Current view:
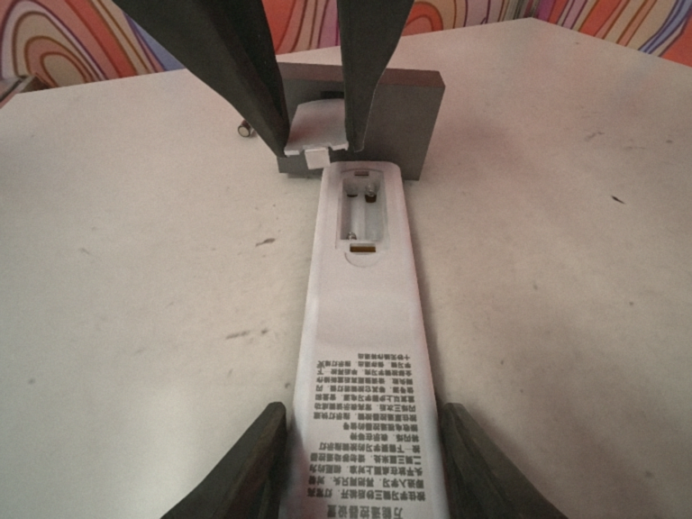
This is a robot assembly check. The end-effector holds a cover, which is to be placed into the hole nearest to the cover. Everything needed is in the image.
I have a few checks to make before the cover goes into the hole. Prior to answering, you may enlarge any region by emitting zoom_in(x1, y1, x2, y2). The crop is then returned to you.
zoom_in(220, 60, 380, 220)
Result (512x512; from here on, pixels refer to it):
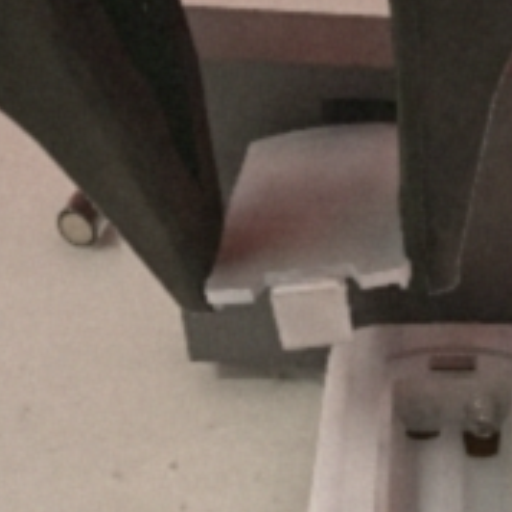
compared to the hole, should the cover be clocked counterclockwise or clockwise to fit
clockwise
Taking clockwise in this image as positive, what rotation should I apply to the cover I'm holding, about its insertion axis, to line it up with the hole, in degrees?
+8°
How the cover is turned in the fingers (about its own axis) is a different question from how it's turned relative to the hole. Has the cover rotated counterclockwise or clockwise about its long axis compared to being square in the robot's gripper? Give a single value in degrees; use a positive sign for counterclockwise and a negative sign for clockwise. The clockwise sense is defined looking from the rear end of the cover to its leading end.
1
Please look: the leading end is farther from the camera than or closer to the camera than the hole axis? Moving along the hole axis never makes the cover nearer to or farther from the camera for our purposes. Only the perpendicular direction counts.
Farther
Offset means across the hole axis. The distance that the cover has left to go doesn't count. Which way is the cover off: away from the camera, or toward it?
away
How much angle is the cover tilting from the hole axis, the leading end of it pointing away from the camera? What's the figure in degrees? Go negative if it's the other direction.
8
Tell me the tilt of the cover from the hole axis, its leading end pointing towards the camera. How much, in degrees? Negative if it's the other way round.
-8
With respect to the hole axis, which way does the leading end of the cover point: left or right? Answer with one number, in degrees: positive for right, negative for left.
-3
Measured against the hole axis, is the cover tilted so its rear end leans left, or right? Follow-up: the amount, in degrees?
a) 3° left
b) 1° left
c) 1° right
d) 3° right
d
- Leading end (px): (325, 134)
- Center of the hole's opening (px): (404, 120)
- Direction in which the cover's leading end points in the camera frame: [-0.03, -0.71, 0.71]
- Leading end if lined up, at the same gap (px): (403, 123)
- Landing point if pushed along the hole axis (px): (325, 131)
